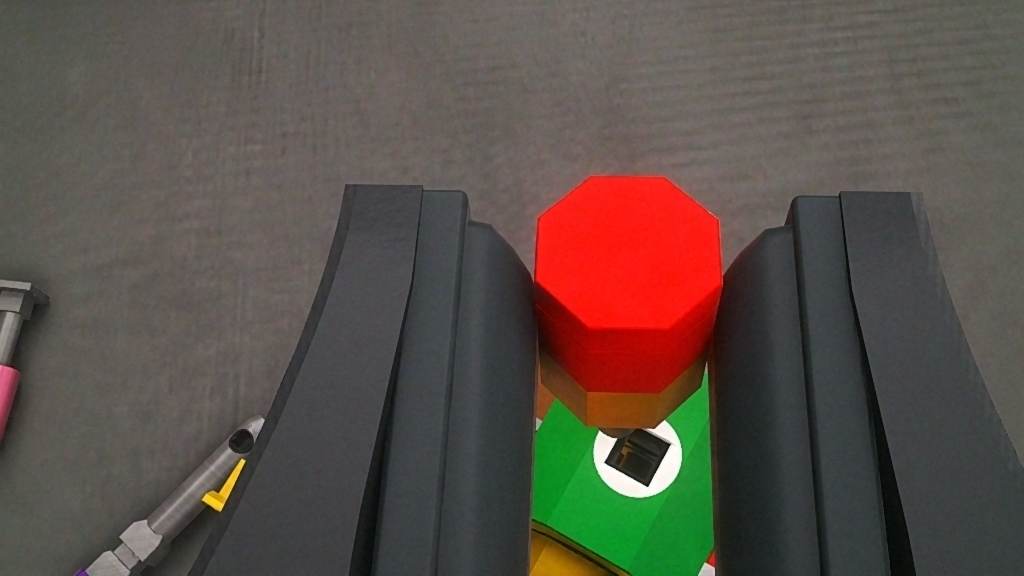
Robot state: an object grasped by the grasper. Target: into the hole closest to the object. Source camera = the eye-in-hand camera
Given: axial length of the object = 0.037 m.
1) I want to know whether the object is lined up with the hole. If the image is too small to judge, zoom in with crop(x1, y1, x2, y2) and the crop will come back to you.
crop(380, 246, 710, 576)
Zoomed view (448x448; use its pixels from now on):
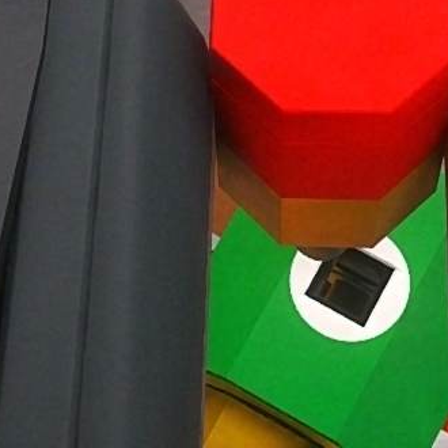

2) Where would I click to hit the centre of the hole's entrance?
(349, 281)

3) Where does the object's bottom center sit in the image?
(320, 242)

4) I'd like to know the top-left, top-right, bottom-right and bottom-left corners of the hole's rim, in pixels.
(337, 240), (391, 270), (362, 323), (308, 292)

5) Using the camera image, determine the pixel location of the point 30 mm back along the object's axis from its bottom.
(332, 60)

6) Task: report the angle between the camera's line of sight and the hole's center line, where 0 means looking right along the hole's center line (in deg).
12 degrees

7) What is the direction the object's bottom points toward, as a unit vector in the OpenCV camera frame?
[0.05, 0.52, 0.85]

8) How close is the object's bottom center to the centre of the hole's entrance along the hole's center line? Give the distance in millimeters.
Can't tell exactly when looking along the axis: roughly 24 to 41 mm. A side view would settle it.

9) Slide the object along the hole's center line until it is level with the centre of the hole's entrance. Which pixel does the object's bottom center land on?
(311, 323)

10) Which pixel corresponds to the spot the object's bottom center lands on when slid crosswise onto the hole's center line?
(369, 189)

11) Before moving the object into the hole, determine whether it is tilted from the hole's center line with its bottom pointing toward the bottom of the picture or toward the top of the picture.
Down

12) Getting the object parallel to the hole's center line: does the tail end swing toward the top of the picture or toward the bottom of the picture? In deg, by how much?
Down, 11 degrees

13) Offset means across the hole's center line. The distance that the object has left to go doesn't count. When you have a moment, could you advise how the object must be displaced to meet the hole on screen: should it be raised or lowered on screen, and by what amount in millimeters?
Raised, 4.6 mm

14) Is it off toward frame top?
No
